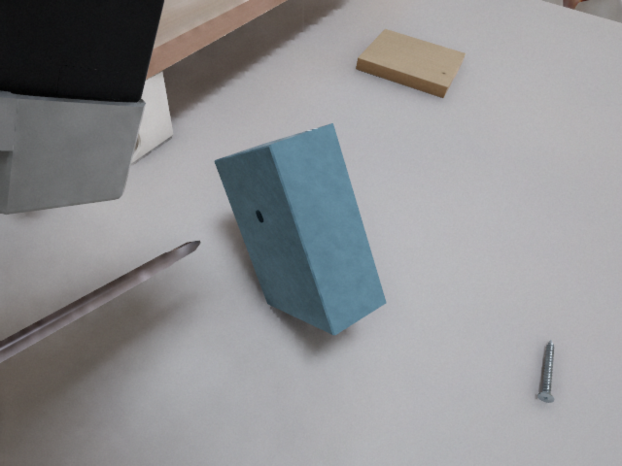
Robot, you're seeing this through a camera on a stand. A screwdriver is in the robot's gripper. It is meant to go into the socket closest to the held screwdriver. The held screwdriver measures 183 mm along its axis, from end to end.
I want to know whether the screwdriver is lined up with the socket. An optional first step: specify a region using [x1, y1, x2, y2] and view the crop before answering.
[120, 180, 310, 370]
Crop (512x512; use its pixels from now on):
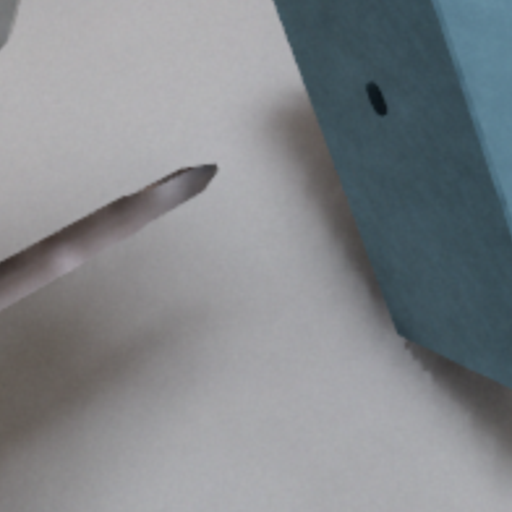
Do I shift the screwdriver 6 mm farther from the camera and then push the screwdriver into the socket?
Not yet. Swing the screwdriver's tail end 5.6 degrees up in the image and 14.7 degrees farther from the camera, pivoting on its leading end. Then make that move, and slide it straight in.
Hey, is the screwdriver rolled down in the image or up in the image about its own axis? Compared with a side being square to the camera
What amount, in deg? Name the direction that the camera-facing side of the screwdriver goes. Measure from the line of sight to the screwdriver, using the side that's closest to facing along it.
Unclear from this view: somewhere between 18.0 degrees up and 18.0 degrees down. I'd look again from closer, or from another side.
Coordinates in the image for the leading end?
[216, 166]
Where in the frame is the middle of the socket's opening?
[376, 99]
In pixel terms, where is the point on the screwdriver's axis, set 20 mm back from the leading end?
[87, 238]
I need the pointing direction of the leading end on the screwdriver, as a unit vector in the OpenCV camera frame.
[0.62, -0.43, 0.65]
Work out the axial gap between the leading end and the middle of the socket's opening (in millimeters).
27
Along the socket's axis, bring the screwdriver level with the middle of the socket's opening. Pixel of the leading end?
[389, 92]
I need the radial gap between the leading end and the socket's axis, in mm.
6
